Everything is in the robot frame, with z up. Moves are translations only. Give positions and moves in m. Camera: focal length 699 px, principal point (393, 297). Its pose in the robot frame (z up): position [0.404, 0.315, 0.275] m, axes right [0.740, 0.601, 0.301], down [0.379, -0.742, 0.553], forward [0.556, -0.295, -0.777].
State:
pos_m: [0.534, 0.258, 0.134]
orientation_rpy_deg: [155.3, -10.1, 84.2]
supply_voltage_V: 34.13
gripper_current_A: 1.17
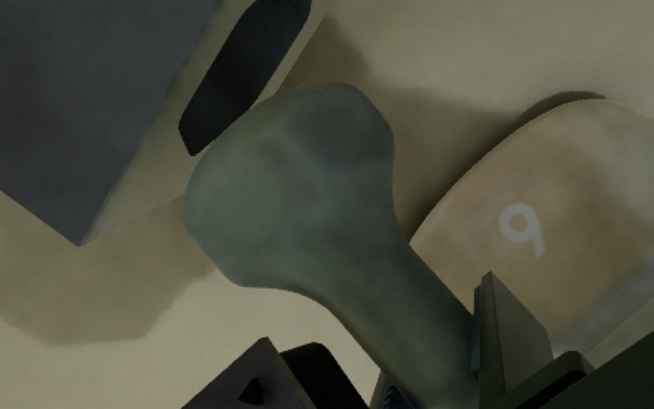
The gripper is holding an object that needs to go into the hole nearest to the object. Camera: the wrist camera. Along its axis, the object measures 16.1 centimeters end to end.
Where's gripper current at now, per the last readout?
1.17 A
